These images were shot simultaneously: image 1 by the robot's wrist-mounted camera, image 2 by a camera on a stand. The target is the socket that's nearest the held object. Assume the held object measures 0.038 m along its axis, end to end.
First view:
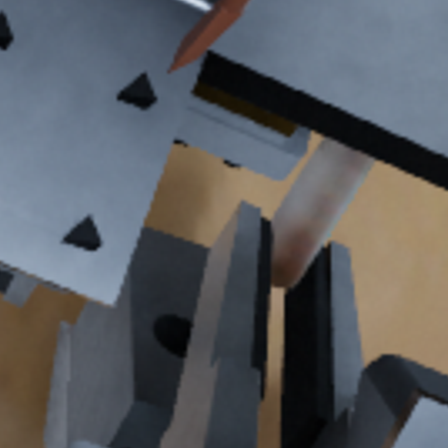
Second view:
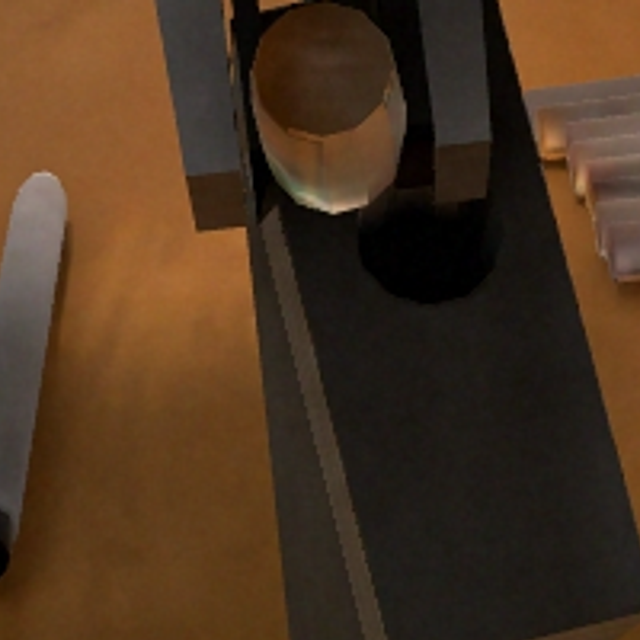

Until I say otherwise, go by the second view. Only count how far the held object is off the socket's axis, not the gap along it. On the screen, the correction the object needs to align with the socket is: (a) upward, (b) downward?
(b) downward
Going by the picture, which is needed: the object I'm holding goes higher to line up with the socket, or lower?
lower
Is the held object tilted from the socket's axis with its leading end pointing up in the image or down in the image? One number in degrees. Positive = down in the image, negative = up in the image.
-7
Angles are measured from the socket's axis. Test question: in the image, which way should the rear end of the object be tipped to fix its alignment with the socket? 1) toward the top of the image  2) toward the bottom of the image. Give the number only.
1
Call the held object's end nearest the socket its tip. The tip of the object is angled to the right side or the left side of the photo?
It is angled to the right side.
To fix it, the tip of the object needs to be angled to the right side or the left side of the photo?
It needs to be angled to the left side.
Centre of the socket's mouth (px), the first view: (181, 337)
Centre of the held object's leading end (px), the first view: (269, 275)
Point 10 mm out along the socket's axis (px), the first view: (202, 300)
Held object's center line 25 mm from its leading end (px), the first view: (338, 166)
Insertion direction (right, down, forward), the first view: [-0.47, 0.78, 0.41]
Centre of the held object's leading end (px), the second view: (334, 148)
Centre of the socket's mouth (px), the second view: (429, 230)
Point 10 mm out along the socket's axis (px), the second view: (435, 202)
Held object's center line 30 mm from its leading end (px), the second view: (326, 88)
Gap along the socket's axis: 22.5 mm
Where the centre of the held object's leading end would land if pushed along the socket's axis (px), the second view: (330, 214)
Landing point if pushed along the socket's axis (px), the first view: (218, 359)
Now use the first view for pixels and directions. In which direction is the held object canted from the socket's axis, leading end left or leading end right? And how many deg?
Left, 1 degree
